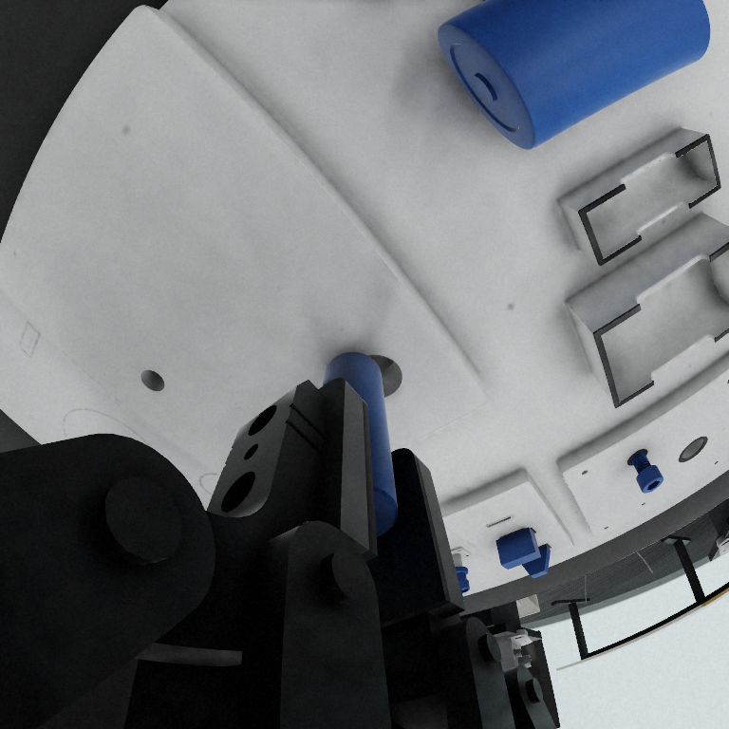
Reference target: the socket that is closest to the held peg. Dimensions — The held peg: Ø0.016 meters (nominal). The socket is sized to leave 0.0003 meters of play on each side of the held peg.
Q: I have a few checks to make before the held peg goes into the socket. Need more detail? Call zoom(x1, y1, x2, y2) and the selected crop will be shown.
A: zoom(290, 260, 470, 440)
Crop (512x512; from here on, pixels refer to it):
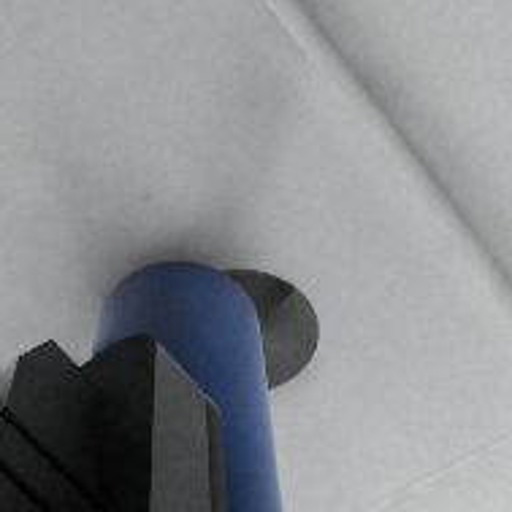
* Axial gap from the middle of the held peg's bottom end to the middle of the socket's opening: 4.4 mm
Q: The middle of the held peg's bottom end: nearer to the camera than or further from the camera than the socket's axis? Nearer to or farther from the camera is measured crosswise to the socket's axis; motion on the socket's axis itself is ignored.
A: Nearer
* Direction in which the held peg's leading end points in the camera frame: [-0.02, -0.45, 0.89]
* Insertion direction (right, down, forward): [0.00, -0.61, 0.80]
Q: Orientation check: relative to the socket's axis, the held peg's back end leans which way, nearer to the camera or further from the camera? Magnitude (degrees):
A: Nearer, 11°
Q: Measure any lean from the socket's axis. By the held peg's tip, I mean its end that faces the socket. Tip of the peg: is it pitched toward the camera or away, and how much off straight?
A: Away, 11°
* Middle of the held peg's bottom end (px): (177, 332)
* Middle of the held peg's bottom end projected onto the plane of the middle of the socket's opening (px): (178, 304)
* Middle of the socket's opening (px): (236, 336)
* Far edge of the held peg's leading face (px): (179, 401)
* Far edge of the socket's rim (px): (235, 396)
